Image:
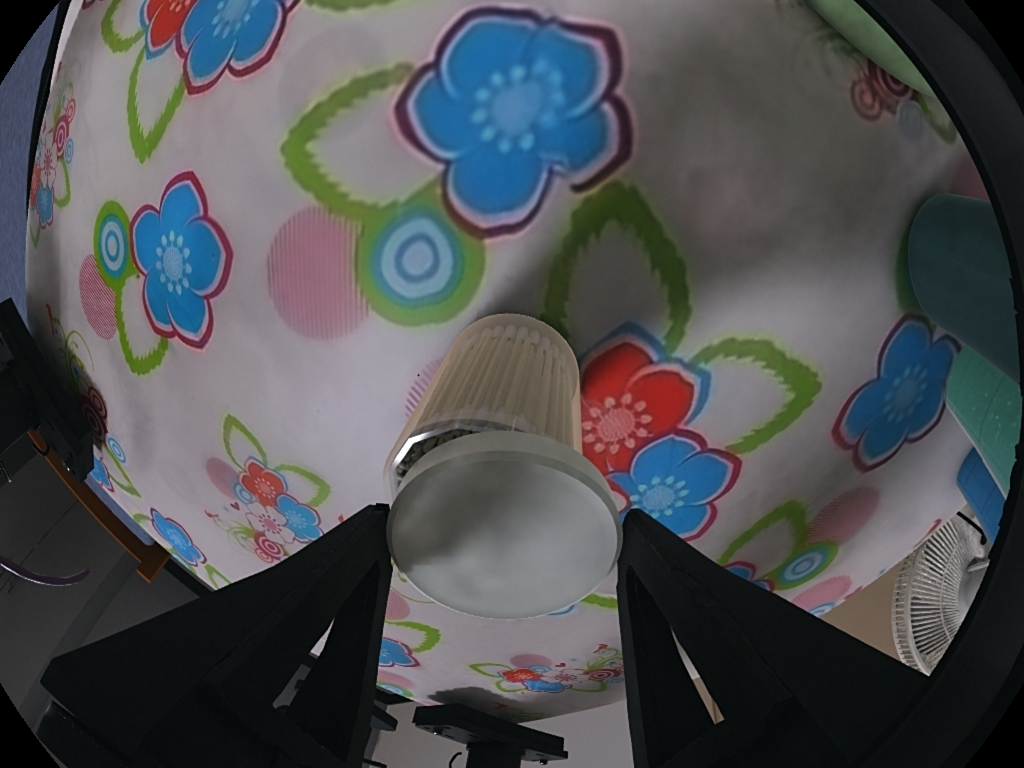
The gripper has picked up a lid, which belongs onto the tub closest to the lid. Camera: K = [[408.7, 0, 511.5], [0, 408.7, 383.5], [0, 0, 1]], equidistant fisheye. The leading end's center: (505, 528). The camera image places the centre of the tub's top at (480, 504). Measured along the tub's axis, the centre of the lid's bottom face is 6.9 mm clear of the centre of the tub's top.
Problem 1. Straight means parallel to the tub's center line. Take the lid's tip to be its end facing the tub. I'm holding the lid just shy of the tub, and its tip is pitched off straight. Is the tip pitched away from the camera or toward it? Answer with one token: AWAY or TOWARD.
AWAY
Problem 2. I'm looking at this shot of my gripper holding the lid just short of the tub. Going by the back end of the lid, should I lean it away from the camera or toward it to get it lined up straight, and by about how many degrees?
Away from the camera, 8°
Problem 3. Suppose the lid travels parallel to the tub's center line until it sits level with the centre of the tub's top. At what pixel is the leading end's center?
(508, 508)
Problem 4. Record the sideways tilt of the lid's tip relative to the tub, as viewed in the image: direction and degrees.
Left, 6°
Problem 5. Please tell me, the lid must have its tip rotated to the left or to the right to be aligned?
To the right.
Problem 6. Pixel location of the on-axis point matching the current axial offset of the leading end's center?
(475, 524)
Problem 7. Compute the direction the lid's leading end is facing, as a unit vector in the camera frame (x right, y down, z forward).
[0.00, -0.37, 0.93]
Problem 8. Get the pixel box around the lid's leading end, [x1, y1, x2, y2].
[394, 431, 616, 596]
